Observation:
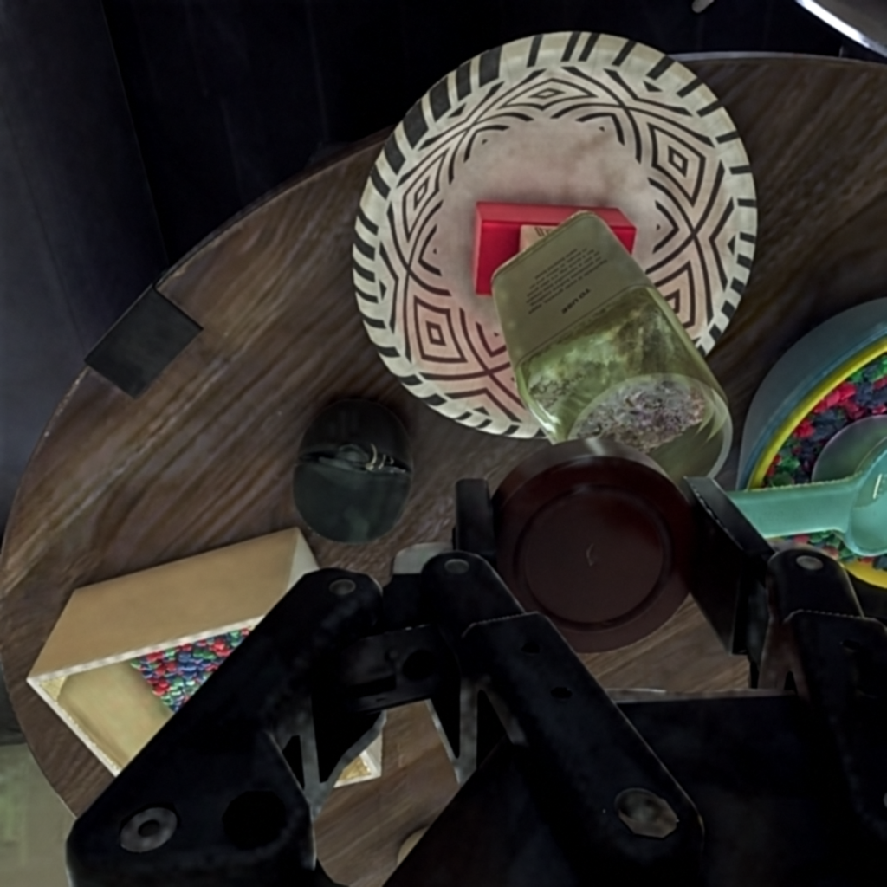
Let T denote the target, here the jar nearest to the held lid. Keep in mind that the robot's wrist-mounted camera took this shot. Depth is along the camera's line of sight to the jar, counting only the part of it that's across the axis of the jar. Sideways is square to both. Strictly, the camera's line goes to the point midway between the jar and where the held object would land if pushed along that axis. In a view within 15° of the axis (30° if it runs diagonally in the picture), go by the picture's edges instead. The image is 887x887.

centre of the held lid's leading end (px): (582, 535)
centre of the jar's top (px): (648, 447)
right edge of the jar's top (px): (730, 416)
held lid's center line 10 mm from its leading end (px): (591, 556)
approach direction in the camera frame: [-0.04, -0.53, 0.85]
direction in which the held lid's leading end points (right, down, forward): [-0.01, -0.32, 0.95]
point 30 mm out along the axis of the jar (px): (689, 529)
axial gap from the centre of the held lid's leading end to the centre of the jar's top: 16 mm
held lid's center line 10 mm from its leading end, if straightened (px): (591, 565)
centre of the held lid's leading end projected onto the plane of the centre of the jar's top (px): (569, 493)

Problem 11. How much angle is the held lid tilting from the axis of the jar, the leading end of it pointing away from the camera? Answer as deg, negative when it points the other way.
13

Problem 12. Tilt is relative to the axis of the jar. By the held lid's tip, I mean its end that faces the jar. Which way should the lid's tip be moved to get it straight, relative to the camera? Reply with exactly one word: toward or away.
toward

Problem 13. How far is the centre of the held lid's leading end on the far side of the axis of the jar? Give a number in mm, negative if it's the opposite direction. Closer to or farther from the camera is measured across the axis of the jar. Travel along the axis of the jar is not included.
4

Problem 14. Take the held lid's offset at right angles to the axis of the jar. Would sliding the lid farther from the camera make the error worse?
Yes

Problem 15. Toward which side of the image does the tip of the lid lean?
Left

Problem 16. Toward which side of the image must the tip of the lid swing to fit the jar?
Right

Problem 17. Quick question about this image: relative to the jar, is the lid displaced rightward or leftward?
It's displaced leftward.

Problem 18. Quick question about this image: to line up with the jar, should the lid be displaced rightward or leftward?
It should be displaced rightward.
